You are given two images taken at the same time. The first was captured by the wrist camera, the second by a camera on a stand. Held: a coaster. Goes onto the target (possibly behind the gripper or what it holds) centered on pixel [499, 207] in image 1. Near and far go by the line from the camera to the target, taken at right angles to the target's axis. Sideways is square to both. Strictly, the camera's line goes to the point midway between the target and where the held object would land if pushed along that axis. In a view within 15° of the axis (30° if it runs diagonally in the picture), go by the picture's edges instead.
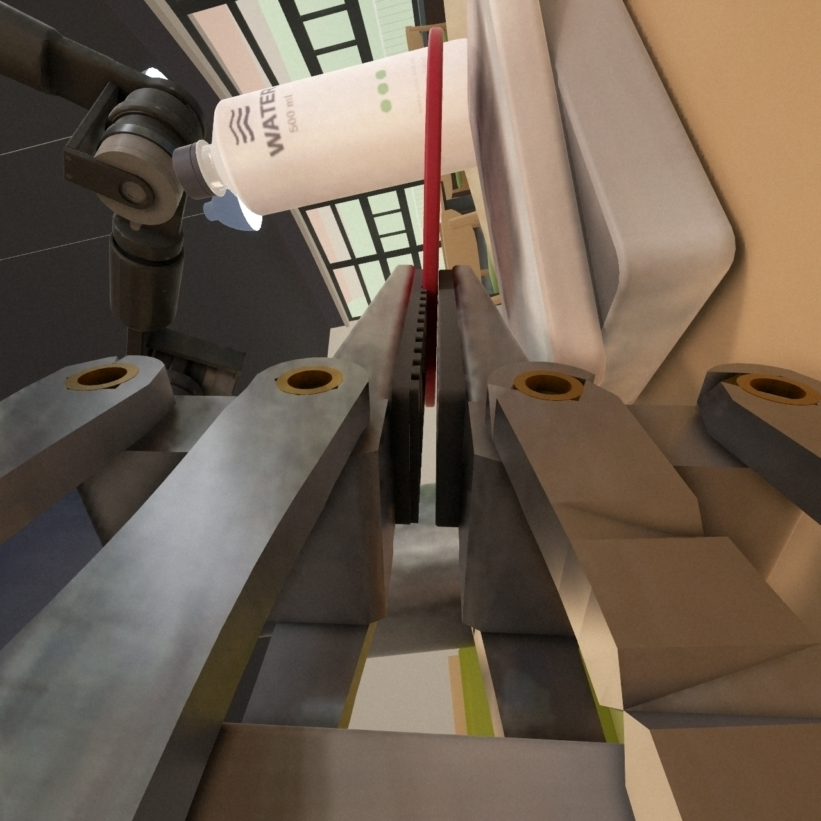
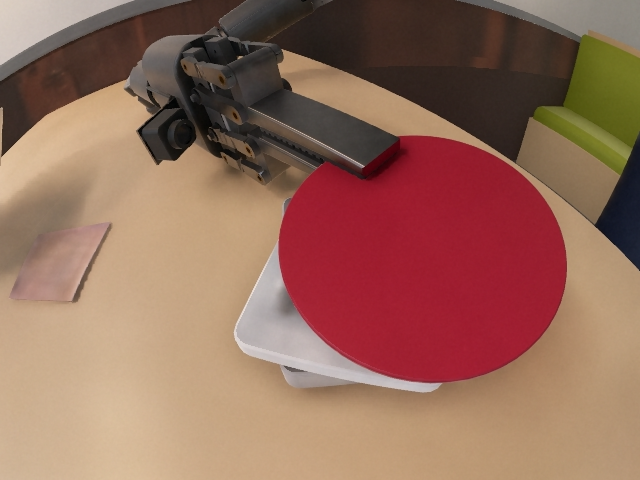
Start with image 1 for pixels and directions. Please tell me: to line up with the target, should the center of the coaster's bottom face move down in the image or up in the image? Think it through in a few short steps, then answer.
Leading end at (438, 241), target at (499, 207)
Gap along the axis ≈ 15.1 mm
Pushed straight on, it lands at (492, 230)
Its miss has a component of 20.4 px down in the image
Scale that way ≈ 4.22 px/mm
Offset = 20.4 / 4.22 = 4.8 mm
Answer: up

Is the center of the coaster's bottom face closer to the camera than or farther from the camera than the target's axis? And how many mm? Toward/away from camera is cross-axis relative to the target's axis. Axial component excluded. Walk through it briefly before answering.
Image 1: leading end at (438, 241), target at (499, 207)
Image 2: leading end at (428, 228), target at (364, 245)
Let g be the gap along the axis, d the offset away from image 1's camera, and s the offset downward in image 1
s ≈ 4.8 mm
In image 1 it looks 17.5 mm out along the axis: 0.99 g + 0.13 d = 17.5
In image 2 it looks 19.5 mm across the axis (right is positive): 0.88 d + 0.48 s = 19.5
Solving: g = 15.1 mm, d = 19.5 mm
Answer: 19.5 mm farther

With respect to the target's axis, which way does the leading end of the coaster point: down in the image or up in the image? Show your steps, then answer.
Leading end at (438, 241)
10 mm back along its center line: (402, 241)
If it were straight, that would be at (403, 248)
The difference has a component of 7.5 px up in the image
At about 3.78 px/mm, that's 7.5 / 3.78 = 2.0 mm
Its tail end leans asin(2.0 / 10) = 12° that way, so its leading end points down in the image
Answer: down
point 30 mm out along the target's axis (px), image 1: (373, 234)
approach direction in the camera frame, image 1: [0.98, -0.16, -0.12]
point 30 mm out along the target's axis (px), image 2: (369, 171)
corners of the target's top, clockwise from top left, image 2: (314, 168), (444, 186), (450, 389), (225, 341)
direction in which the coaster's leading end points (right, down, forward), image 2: [0.16, 0.59, 0.79]
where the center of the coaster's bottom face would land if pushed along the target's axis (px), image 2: (419, 261)

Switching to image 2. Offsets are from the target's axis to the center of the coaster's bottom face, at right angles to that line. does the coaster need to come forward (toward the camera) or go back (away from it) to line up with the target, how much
back, 2.6 mm

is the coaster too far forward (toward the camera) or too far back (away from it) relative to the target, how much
too far forward, 2.6 mm
